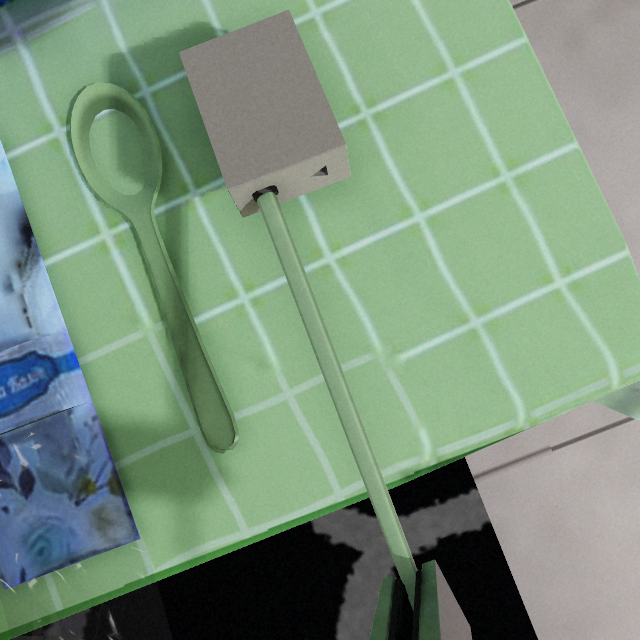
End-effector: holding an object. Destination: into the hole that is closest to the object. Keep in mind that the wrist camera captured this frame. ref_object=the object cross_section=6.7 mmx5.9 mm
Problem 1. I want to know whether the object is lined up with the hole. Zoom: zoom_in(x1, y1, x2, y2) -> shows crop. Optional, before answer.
zoom_in(230, 170, 350, 290)
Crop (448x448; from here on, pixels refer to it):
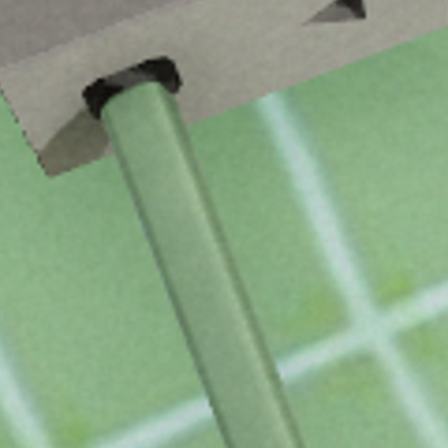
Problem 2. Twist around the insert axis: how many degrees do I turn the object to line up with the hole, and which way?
13°, clockwise
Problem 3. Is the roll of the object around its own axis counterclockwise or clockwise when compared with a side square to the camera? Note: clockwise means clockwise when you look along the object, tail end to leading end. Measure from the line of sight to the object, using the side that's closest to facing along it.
counterclockwise
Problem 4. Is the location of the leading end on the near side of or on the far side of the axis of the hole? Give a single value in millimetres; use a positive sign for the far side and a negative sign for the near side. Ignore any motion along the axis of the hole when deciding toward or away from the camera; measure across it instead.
-0.3
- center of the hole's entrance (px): (132, 89)
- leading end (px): (135, 99)
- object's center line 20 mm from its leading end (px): (201, 275)
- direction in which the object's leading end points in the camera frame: [-0.34, -0.88, 0.35]
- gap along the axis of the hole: 1.2 mm
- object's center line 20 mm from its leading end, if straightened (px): (202, 281)
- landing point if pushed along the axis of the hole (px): (131, 88)
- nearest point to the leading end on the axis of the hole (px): (136, 100)
